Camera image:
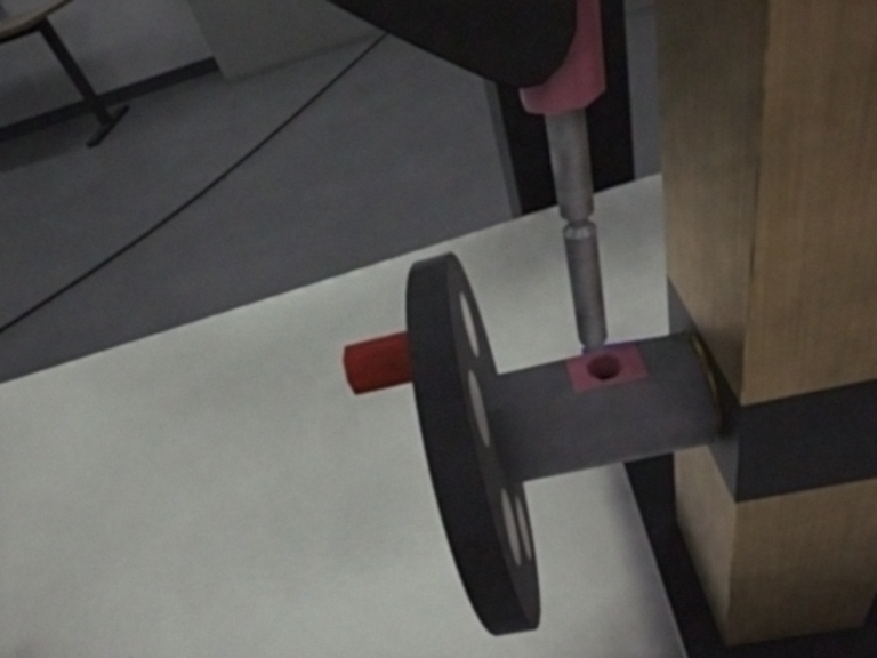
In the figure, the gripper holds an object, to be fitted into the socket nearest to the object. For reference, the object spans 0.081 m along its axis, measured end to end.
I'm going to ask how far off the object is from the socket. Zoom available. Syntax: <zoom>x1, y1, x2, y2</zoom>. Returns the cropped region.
<zoom>490, 180, 710, 400</zoom>
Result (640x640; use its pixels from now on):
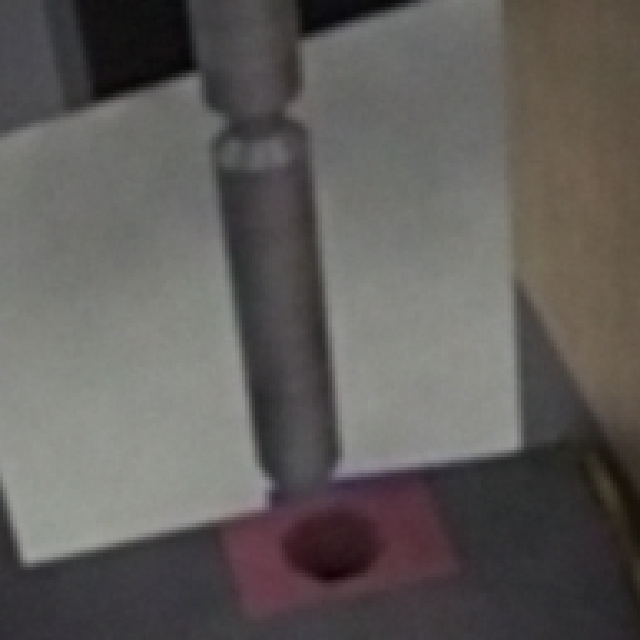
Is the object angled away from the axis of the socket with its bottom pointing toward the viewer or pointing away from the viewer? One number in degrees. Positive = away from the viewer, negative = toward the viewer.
0.4
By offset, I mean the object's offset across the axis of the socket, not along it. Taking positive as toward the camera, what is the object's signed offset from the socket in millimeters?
+3.2 mm
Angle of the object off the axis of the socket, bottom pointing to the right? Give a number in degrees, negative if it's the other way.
-1.2
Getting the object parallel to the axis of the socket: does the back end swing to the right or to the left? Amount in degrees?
1.2° left
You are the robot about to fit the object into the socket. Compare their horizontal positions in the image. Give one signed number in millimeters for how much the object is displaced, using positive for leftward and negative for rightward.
+1.7 mm
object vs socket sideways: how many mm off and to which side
1.7 mm, left
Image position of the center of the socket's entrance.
[333, 543]
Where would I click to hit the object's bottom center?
[302, 489]
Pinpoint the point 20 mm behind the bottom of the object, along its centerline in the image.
[276, 274]
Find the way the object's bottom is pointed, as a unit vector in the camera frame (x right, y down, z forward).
[0.25, 0.73, 0.64]
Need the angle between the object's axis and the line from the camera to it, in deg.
45.2
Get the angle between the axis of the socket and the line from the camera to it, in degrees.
43.8
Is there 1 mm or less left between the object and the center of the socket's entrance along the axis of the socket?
No
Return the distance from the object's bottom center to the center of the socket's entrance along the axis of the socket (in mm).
9.4
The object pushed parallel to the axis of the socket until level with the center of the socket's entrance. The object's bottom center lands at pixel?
[316, 575]
